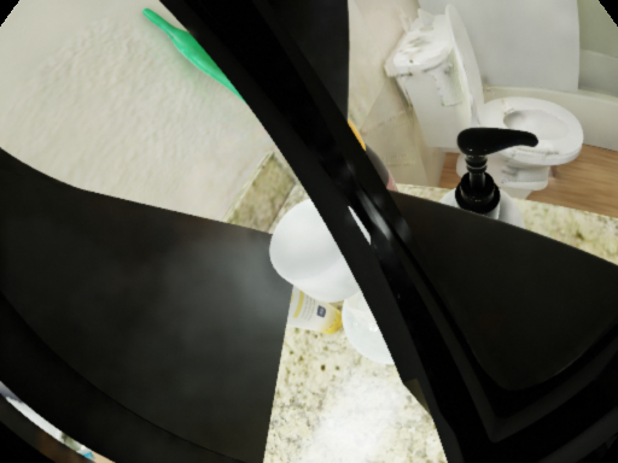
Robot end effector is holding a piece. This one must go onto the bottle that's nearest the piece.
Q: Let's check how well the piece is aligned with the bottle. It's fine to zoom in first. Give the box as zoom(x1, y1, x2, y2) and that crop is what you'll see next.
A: zoom(290, 200, 440, 350)
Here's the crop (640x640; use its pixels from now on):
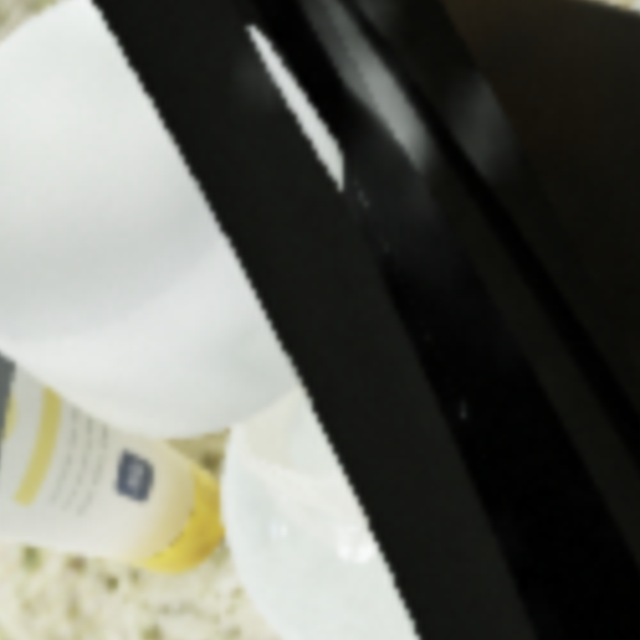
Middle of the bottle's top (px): (321, 382)
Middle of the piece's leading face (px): (195, 263)
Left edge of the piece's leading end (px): (40, 304)
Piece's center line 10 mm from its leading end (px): (137, 205)
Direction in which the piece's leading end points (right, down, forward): [0.50, 0.51, 0.70]
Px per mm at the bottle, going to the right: 9.3
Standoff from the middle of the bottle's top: 31.0 mm
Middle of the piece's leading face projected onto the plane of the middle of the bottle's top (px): (324, 386)
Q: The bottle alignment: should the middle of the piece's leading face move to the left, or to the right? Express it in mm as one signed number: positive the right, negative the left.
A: -0.4
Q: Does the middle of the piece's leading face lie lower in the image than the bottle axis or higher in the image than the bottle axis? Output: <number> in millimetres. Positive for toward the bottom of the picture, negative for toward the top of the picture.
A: 0.5
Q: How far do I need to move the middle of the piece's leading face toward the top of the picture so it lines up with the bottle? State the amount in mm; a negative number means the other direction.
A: 0.5
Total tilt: 1°
